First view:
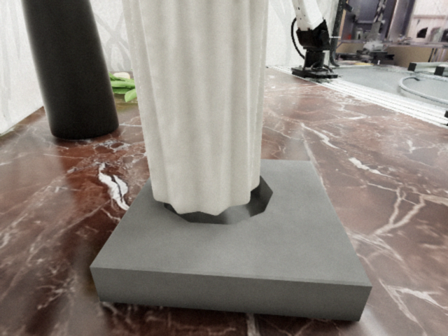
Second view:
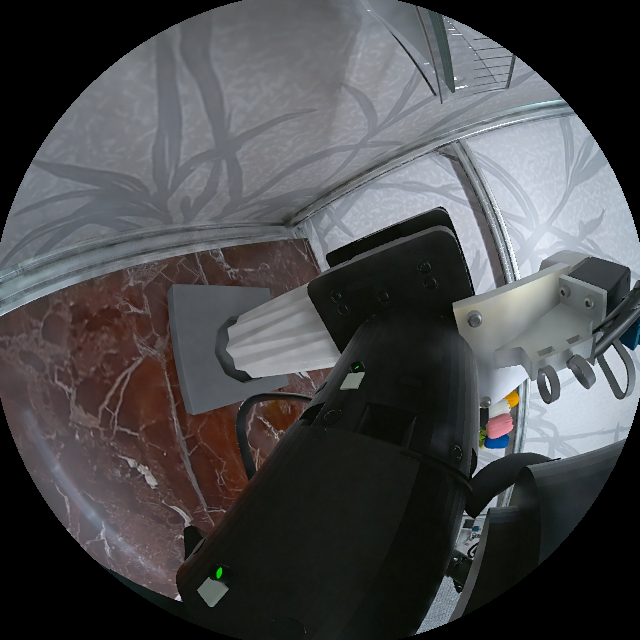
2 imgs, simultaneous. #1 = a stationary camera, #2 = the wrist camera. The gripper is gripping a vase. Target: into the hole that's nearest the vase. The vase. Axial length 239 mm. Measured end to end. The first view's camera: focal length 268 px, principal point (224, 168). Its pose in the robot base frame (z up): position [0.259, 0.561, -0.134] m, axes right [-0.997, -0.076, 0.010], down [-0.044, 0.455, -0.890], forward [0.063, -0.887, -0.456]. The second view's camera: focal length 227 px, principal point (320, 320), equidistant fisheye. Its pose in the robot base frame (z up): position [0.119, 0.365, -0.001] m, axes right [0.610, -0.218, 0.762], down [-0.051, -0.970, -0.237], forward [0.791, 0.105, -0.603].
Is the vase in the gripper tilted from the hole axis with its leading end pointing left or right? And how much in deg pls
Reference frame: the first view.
Right, 1°

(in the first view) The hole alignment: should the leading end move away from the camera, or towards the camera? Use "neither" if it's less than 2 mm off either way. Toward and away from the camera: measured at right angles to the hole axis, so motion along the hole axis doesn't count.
neither
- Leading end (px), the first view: (205, 185)
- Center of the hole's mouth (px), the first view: (216, 189)
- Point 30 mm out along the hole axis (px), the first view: (216, 155)
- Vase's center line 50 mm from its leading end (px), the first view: (202, 124)
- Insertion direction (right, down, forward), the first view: [-0.01, 0.89, 0.46]
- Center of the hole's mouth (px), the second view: (245, 348)
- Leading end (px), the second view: (252, 345)
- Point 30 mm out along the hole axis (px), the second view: (258, 344)
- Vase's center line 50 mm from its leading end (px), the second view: (277, 338)
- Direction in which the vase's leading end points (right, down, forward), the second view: [-0.77, 0.25, 0.59]
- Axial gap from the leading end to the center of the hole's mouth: 4.5 mm
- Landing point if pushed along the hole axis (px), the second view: (250, 346)
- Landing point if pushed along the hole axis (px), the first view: (205, 190)

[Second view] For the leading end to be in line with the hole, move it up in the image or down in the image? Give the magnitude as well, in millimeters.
Down, 1.0 mm
